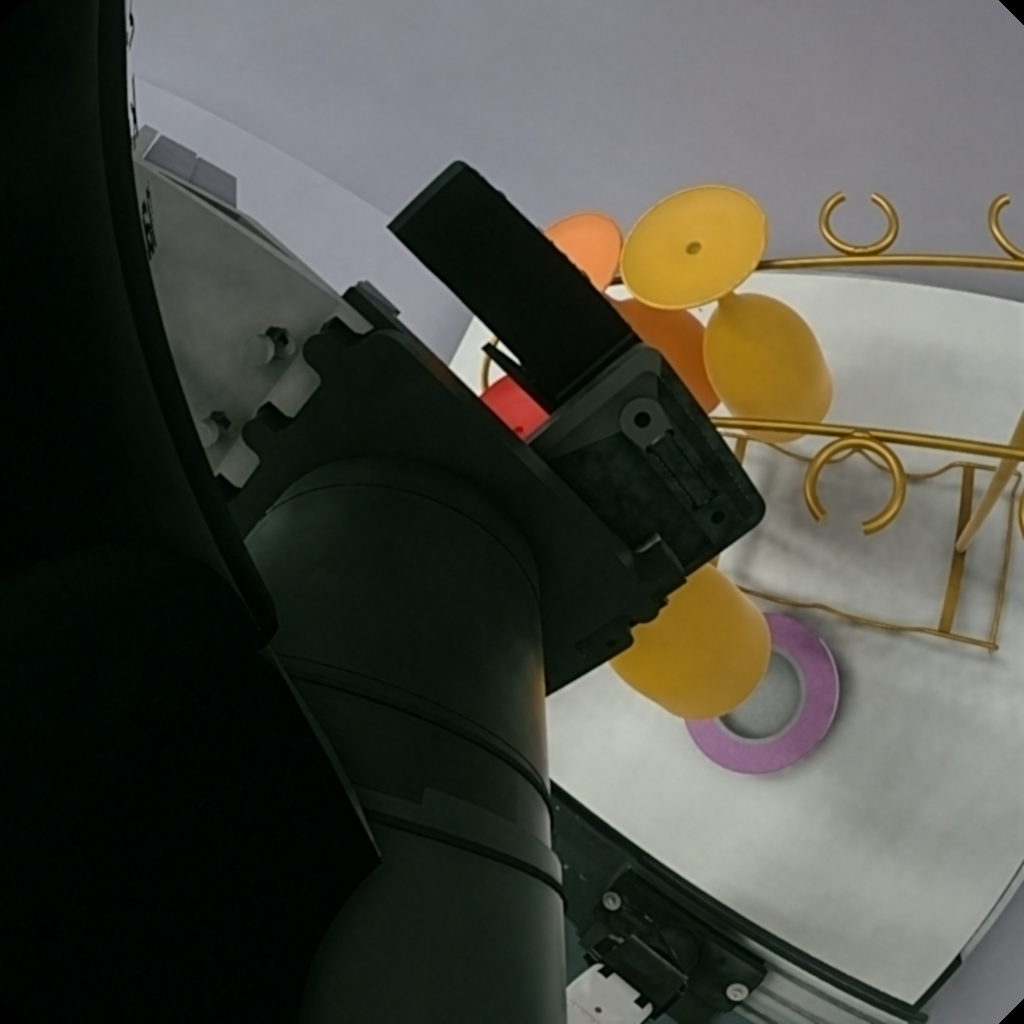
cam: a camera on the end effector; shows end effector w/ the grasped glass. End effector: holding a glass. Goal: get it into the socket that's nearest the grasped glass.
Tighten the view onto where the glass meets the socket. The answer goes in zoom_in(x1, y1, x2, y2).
zoom_in(600, 560, 860, 820)
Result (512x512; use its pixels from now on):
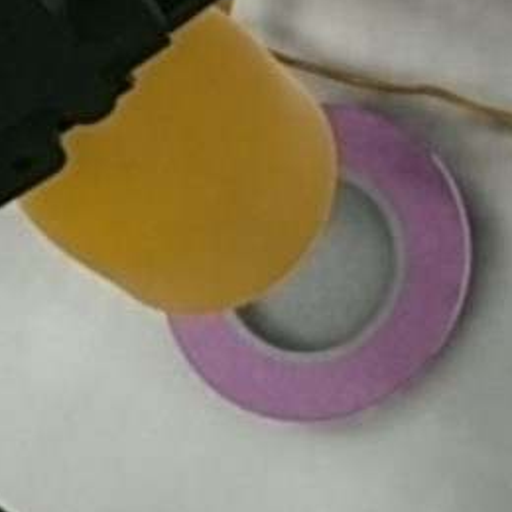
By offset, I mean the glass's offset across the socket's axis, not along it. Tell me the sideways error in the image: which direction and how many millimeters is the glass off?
Right, 10.3 mm
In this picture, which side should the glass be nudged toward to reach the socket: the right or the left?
It should be nudged toward the left.
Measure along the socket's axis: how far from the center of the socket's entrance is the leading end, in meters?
Can't tell exactly when looking along the axis: roughly 0.1450 to 0.1930 m. A side view would help.
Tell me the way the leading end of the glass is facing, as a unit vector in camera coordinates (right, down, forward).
[0.68, 0.53, 0.51]
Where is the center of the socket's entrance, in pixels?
x=307, y=263
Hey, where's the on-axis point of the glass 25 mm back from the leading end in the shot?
x=175, y=157
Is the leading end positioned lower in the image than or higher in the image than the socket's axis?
Higher
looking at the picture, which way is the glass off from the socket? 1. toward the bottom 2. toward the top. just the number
2
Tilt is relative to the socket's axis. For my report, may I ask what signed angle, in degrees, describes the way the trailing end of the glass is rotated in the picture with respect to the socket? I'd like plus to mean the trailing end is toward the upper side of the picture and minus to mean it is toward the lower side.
+16.1°
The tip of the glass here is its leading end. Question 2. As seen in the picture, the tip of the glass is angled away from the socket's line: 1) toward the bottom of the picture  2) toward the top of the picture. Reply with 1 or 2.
1
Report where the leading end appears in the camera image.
x=209, y=184
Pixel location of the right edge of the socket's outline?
x=394, y=249
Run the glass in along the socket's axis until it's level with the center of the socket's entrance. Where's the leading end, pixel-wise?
x=323, y=203
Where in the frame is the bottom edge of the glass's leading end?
x=203, y=316
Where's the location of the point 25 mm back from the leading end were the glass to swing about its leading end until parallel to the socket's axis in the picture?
x=180, y=180
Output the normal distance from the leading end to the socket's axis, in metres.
0.0285
